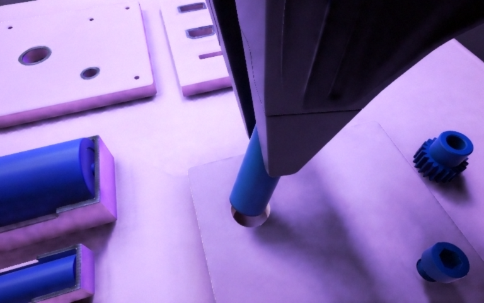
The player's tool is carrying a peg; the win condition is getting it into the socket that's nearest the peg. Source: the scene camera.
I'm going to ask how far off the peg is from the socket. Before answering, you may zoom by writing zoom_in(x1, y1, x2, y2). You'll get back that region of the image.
zoom_in(170, 150, 300, 280)
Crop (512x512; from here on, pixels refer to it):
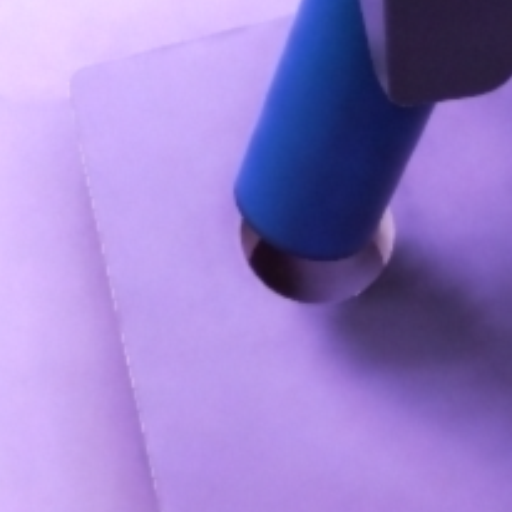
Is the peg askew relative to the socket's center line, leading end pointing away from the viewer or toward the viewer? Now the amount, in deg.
Toward, 20°
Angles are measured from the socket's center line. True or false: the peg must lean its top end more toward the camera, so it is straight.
True
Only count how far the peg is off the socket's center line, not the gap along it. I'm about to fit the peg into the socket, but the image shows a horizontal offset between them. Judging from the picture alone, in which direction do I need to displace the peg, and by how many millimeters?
Right, 1 mm.
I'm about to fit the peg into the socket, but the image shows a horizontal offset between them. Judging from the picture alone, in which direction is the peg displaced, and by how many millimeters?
Left, 1 mm.
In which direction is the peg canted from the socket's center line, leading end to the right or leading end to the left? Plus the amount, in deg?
Left, 17°
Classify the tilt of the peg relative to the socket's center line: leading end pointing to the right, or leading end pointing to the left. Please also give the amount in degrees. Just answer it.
Left, 17°
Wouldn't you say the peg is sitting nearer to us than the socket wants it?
Yes
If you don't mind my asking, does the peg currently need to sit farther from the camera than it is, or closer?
farther
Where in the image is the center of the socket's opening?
[316, 230]
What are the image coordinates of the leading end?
[304, 206]
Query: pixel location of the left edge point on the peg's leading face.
[232, 190]
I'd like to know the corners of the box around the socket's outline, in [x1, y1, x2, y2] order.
[241, 161, 393, 303]
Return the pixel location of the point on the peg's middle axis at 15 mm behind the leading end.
[347, 102]
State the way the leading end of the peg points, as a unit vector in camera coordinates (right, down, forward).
[-0.28, 0.78, 0.56]
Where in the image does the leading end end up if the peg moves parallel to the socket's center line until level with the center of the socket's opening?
[304, 240]
